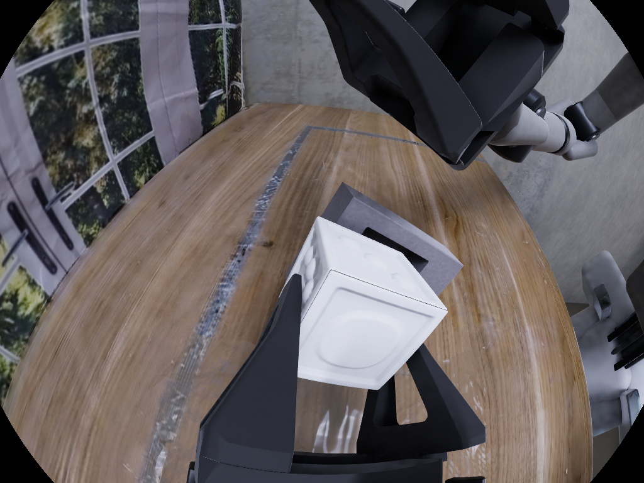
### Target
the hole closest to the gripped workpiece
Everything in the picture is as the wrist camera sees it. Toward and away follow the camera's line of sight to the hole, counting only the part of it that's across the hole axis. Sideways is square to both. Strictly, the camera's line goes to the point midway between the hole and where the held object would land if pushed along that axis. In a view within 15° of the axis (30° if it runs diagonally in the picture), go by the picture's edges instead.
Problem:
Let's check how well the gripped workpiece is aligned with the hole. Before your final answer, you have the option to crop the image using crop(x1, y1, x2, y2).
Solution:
crop(130, 100, 480, 450)
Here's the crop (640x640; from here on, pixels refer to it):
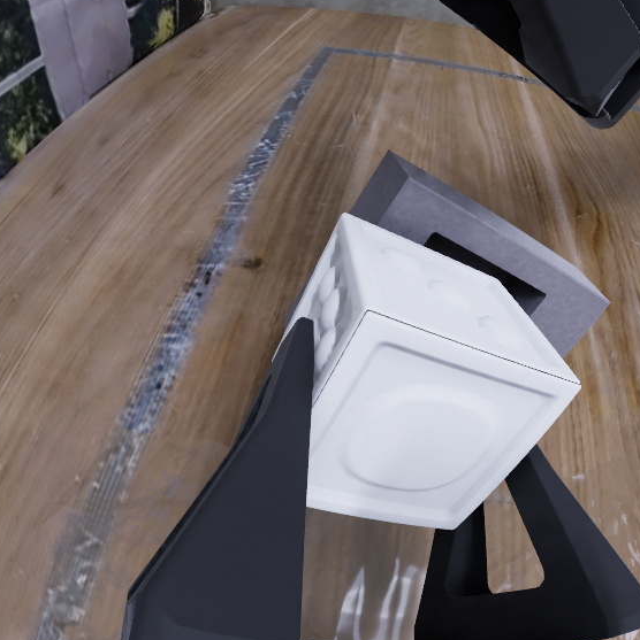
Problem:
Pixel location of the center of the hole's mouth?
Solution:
(449, 326)
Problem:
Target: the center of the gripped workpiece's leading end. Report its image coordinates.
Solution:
(384, 321)
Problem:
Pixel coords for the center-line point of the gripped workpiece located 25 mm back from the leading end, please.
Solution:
(399, 371)
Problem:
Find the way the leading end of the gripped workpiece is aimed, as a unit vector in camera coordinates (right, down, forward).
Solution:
[-0.09, -0.40, 0.91]
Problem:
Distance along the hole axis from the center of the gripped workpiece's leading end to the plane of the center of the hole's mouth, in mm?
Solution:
9.2 mm
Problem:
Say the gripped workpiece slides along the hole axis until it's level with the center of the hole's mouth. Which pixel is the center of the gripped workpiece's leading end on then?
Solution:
(378, 304)
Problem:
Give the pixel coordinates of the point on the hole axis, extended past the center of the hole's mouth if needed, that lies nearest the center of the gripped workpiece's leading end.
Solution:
(457, 343)
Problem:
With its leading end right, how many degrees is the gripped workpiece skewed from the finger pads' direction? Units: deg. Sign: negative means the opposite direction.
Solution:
0
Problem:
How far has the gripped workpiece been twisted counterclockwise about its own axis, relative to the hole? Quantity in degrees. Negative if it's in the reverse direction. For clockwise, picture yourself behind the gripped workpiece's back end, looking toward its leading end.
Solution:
5
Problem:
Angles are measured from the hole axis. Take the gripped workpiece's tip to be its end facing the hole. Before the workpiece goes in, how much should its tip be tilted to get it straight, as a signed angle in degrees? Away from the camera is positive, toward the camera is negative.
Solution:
-6°
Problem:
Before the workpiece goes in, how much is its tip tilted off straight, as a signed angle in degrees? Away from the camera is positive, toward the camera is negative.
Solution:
+6°
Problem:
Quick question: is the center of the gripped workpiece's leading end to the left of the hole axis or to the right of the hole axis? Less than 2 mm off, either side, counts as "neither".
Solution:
left
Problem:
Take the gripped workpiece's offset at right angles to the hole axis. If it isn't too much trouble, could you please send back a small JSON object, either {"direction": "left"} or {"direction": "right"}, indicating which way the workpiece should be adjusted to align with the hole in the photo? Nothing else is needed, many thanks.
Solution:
{"direction": "right"}
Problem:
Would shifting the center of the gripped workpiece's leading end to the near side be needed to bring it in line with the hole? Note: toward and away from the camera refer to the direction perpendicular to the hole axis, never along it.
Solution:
no
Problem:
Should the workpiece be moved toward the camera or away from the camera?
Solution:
away from the camera
